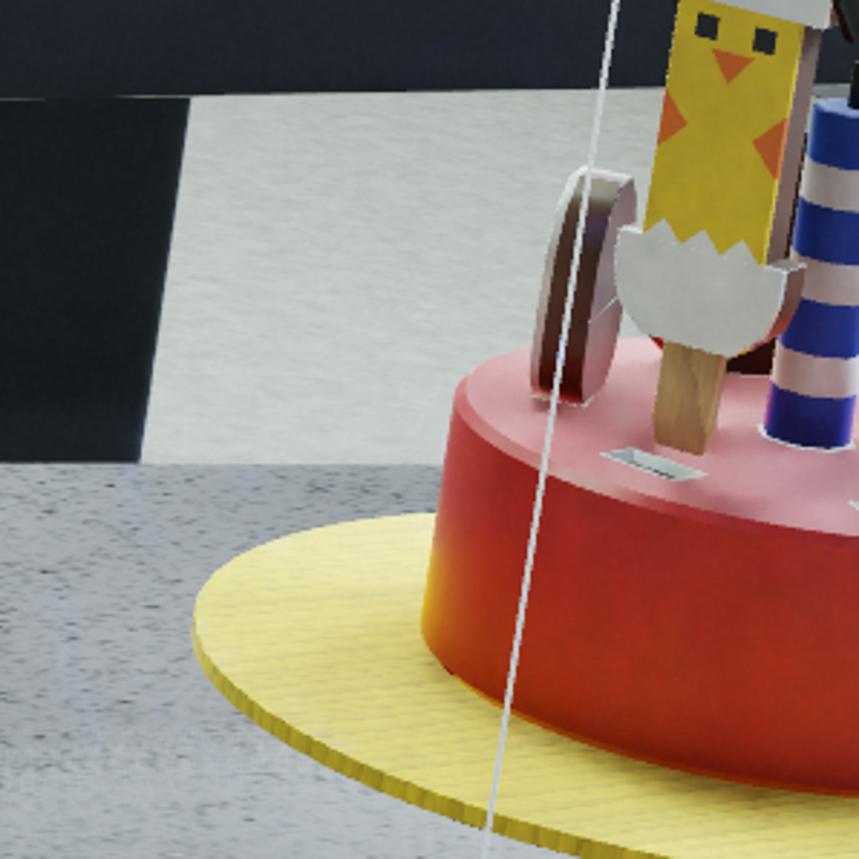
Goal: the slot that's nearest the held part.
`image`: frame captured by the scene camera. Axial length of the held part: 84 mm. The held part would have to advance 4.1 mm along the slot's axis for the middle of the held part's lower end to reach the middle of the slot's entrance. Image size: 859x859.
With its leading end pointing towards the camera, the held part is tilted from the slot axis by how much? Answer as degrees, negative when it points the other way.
-1
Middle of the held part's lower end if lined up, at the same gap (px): [658, 436]
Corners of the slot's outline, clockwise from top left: [609, 455], [634, 450], [698, 473], [673, 478]
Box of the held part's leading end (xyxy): [652, 441, 705, 457]
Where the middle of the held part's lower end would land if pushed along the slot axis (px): [674, 477]

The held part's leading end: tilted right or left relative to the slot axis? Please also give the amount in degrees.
0°

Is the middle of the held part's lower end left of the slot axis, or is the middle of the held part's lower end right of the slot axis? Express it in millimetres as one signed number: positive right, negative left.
+3.2

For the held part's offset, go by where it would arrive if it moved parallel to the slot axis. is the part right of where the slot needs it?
yes
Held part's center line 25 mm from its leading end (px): [707, 280]
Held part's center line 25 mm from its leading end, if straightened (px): [706, 279]
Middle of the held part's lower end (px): [679, 449]
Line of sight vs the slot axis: 75°

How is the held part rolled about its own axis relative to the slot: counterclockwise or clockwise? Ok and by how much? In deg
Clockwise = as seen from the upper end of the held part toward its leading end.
12° counterclockwise

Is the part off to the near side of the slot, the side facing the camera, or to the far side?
near

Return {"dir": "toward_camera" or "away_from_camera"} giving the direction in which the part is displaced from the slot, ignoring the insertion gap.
{"dir": "toward_camera"}
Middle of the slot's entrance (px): [653, 464]
